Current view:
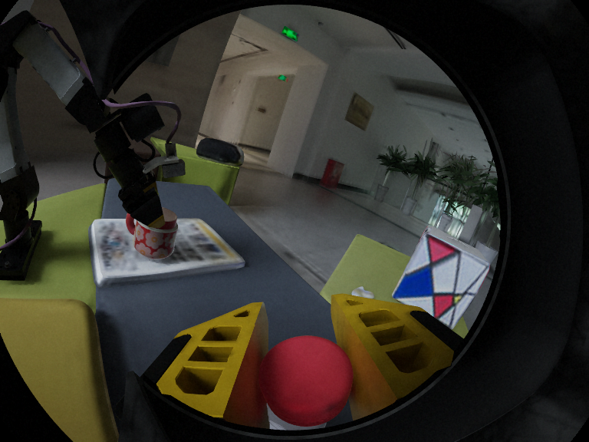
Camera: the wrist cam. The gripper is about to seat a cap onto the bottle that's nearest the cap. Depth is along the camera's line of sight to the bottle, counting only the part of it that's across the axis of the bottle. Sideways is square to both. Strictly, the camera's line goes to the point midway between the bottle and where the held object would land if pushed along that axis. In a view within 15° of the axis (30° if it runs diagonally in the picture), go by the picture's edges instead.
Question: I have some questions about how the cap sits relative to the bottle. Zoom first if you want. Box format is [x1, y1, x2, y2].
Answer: [240, 322, 360, 442]
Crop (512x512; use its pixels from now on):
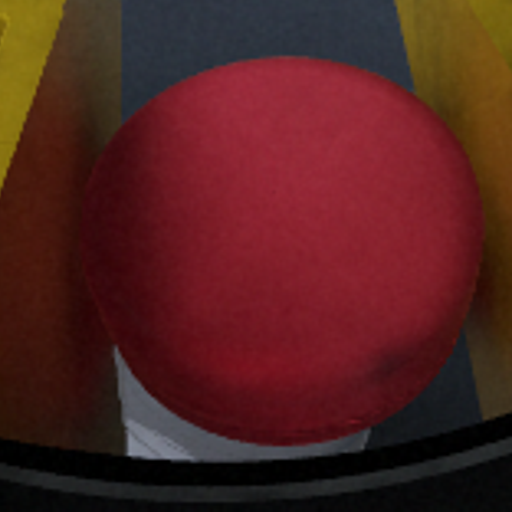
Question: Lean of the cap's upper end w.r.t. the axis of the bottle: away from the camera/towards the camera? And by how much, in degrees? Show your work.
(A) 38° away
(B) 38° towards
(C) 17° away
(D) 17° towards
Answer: Bottom at [287, 286]
10 mm back along its center line: [282, 239]
If it were straight, that would be at [328, 226]
The difference has a component of 27.7 px towards the camera
At about 9.14 px/mm, that's 27.7 / 9.14 = 3.0 mm
Its upper end leans asin(3.0 / 10) = 17° that way, so its bottom points away from the camera
Answer: D
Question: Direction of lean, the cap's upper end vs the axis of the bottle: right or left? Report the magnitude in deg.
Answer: 14° left
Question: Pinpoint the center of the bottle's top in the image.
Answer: [262, 322]
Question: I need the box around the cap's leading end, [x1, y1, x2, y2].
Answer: [108, 145, 467, 446]
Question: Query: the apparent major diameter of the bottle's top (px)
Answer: 303
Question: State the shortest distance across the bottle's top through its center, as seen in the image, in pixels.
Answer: 237
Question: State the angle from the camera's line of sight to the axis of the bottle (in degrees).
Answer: 35
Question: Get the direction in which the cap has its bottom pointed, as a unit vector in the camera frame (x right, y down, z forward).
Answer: [0.07, 0.89, 0.44]
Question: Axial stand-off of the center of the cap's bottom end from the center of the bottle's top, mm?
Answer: 7.1 mm
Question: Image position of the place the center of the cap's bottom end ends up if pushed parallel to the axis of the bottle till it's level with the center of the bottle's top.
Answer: [261, 323]
